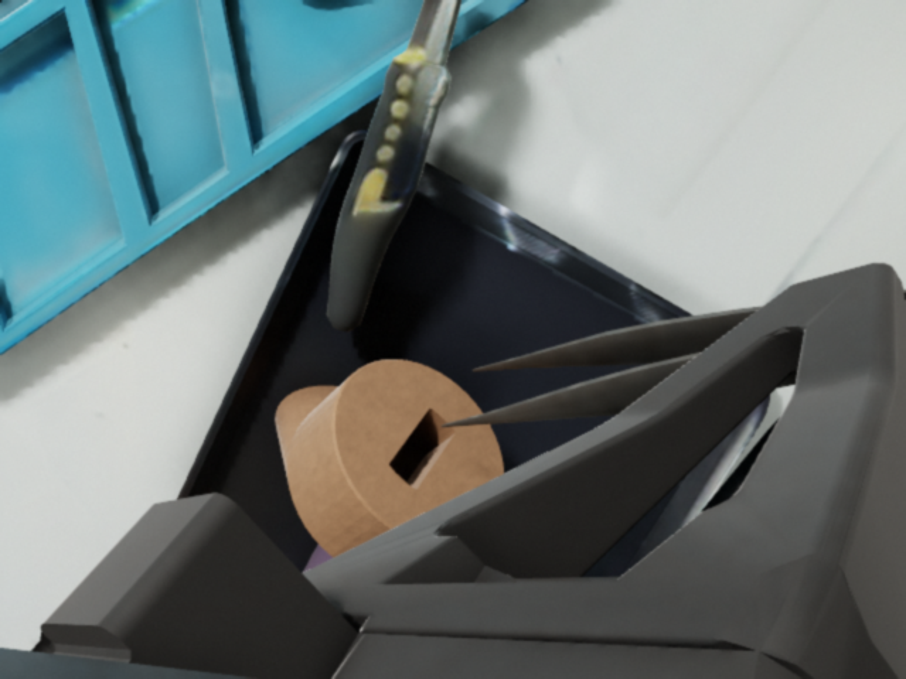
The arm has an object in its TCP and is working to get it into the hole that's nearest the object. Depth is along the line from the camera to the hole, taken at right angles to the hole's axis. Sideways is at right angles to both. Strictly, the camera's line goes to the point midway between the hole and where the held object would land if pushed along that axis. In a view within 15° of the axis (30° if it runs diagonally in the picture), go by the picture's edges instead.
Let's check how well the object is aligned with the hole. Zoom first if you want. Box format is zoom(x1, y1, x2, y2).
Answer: zoom(340, 180, 740, 580)
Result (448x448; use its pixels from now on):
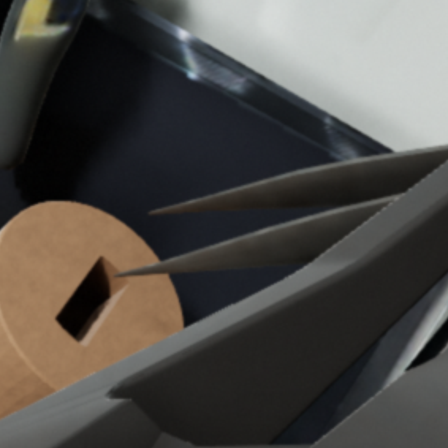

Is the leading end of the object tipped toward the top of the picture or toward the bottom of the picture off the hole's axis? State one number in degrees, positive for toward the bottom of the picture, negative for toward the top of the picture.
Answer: -17

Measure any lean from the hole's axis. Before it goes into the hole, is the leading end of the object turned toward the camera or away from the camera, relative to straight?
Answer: away

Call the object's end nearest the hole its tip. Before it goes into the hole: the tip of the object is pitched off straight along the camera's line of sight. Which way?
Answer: Away from the lens

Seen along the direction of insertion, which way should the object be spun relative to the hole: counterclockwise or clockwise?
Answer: It should be spun clockwise.

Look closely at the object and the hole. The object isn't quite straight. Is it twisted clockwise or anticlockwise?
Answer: anticlockwise

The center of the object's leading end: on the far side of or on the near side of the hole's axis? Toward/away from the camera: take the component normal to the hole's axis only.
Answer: far side

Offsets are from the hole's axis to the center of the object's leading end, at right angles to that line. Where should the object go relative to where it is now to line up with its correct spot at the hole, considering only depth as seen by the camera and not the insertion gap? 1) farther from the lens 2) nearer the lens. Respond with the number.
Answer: 2

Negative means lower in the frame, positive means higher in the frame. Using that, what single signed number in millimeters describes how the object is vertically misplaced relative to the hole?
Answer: +3.5 mm

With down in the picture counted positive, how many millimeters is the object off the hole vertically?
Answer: -3.5 mm

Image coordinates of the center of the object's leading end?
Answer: (132, 244)

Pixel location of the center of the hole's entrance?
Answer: (93, 300)

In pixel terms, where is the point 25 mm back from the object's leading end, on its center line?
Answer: (224, 228)

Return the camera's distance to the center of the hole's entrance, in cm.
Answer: 21.0 cm

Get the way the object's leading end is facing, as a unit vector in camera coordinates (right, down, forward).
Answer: [-0.57, 0.14, 0.81]

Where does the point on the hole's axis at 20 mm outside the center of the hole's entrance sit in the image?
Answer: (159, 248)

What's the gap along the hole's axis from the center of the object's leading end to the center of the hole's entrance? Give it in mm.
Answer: 11.6 mm

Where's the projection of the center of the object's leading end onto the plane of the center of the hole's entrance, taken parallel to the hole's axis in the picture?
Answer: (95, 273)

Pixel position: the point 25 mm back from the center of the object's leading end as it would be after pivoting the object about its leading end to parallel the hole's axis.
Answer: (221, 172)
